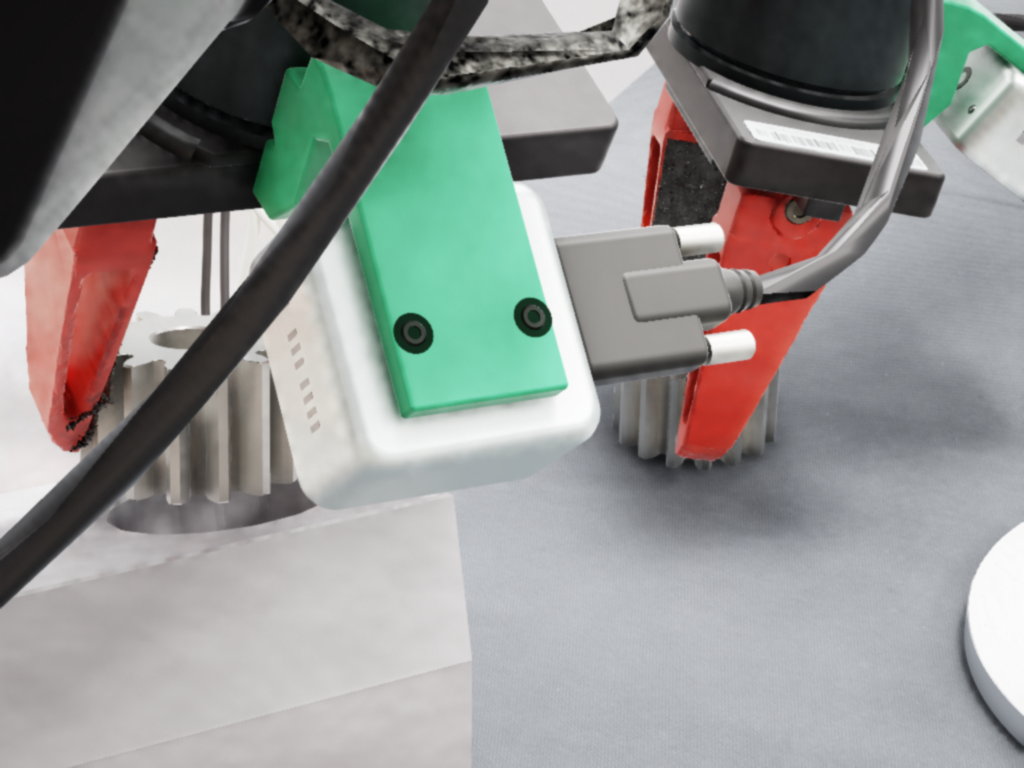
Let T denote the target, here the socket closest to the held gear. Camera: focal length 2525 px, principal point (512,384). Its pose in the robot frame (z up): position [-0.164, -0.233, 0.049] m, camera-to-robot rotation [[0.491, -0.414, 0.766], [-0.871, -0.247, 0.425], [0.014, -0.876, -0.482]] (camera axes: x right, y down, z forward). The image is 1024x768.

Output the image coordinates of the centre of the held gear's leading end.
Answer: (193,467)

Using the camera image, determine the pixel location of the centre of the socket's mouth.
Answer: (221,502)

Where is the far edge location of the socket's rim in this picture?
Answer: (218,476)

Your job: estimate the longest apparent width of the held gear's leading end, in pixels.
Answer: 223

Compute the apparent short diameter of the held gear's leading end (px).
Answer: 72

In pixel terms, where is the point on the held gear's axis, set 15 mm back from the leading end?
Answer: (191,391)

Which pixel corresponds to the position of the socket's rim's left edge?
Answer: (106,518)

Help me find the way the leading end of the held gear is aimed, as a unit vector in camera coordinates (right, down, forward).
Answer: [-0.02, 0.96, 0.29]

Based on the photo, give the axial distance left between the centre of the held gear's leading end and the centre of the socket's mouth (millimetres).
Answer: 5.9

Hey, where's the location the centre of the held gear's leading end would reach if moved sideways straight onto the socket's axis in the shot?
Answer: (217,471)

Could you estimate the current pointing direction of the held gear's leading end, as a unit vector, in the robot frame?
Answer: [-0.18, -0.09, -0.98]

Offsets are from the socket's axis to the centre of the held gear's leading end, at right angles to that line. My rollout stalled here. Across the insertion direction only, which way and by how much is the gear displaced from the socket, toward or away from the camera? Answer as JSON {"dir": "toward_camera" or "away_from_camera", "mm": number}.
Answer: {"dir": "away_from_camera", "mm": 6.3}

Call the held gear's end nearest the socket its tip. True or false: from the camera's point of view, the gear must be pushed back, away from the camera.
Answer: False

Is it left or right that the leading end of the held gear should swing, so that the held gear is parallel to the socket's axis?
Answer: Right

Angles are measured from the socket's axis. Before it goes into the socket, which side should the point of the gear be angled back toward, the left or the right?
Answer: It should be angled back toward the right.

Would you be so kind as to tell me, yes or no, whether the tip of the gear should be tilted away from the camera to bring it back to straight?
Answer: No

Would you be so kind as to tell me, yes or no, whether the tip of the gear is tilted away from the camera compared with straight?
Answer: Yes

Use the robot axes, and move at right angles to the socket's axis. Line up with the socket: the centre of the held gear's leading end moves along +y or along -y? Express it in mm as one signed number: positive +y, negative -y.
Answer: -7.1

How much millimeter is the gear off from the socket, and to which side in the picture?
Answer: 4.5 mm to the left

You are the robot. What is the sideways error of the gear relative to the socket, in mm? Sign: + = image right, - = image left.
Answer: -4.5 mm

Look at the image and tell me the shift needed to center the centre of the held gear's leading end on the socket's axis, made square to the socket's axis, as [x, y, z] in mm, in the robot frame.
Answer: [-1.9, -7.1, 2.2]

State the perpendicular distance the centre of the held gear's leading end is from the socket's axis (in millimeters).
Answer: 7.7
